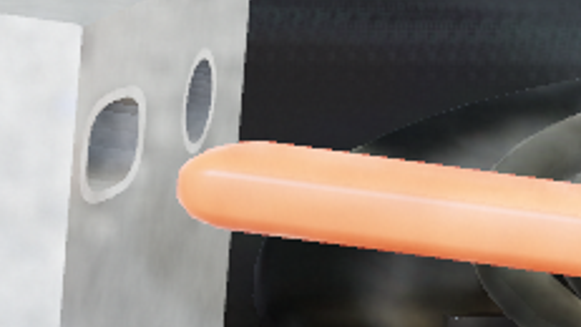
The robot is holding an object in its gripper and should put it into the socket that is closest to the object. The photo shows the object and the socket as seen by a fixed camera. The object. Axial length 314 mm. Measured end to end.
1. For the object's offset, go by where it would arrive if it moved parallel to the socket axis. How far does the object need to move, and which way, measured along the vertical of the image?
2.5 mm toward the top
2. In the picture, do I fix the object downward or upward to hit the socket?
Fix it upward in the picture.
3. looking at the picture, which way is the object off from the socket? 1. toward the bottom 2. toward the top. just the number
1
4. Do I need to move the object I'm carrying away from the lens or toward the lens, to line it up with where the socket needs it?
I need to move it away from the lens.
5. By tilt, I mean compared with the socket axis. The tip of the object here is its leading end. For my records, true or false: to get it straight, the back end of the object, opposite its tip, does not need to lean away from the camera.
False
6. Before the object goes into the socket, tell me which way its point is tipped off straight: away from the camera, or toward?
Away
